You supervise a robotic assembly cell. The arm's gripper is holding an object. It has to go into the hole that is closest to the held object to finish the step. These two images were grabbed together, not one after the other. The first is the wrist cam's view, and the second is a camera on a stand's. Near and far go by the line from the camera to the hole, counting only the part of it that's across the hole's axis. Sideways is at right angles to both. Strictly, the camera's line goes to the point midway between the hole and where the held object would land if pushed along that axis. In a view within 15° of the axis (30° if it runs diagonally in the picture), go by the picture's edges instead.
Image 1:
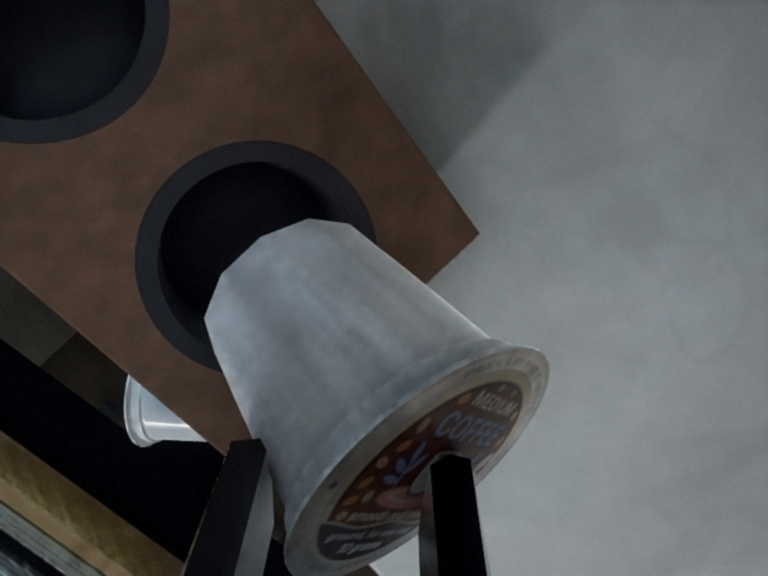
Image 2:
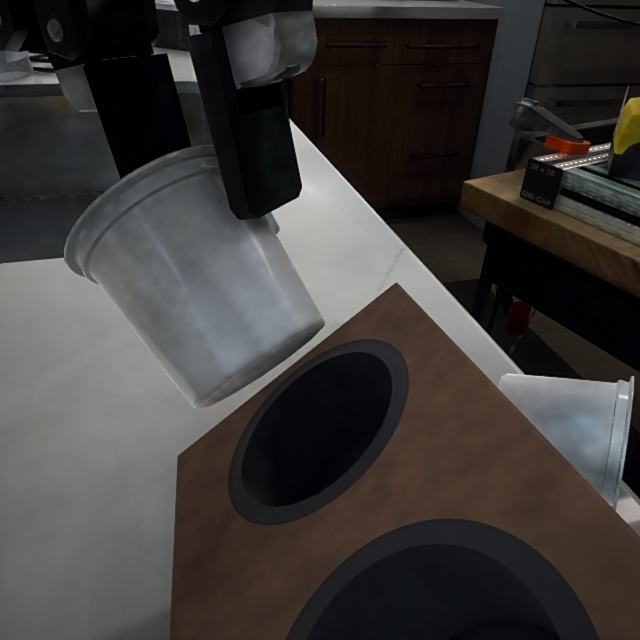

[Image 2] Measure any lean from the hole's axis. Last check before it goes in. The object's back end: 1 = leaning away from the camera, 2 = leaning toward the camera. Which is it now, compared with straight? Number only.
1
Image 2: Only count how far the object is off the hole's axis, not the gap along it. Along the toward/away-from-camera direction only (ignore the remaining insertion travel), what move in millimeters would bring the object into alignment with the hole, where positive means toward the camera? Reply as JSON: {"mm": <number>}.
{"mm": 4.2}
